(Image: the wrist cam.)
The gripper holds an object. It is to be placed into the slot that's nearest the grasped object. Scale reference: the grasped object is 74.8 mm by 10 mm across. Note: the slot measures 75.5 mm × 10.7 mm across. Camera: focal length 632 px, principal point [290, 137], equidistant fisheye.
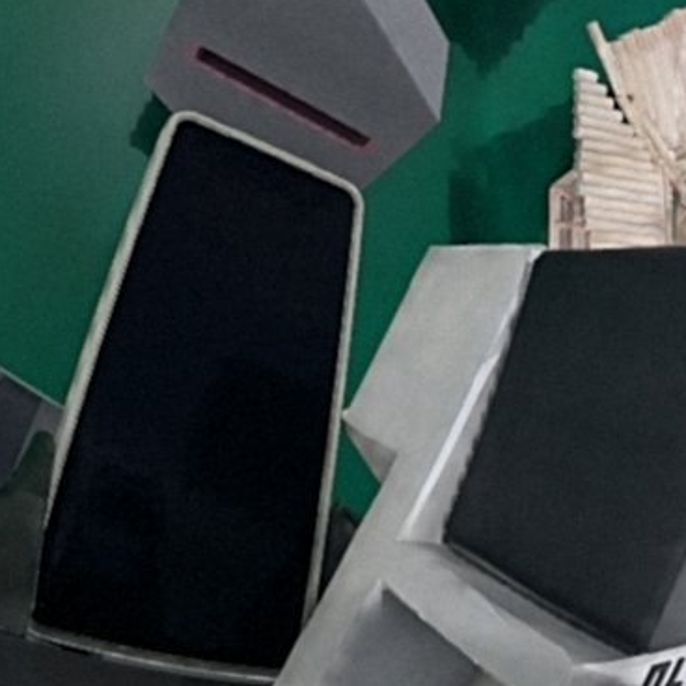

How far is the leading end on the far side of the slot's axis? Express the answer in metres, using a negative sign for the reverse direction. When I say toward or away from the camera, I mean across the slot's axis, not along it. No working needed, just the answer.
-0.0046
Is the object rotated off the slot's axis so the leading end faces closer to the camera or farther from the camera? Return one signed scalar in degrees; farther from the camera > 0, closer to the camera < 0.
3
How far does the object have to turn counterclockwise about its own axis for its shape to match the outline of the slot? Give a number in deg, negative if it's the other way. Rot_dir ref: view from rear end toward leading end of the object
1
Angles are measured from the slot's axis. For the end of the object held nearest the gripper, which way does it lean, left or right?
right
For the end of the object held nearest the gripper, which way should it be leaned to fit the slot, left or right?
left
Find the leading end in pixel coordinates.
[269, 153]
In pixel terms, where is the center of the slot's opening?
[282, 100]
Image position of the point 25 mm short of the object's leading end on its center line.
[256, 211]
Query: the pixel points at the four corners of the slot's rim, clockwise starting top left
[200, 44], [372, 138], [358, 152], [191, 61]
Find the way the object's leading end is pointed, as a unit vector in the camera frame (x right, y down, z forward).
[0.15, -0.73, 0.67]
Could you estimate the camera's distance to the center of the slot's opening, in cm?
24.4 cm
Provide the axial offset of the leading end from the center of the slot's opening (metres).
0.0303
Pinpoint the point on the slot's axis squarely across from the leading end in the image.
[260, 159]
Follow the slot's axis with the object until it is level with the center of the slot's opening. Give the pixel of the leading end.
[290, 94]
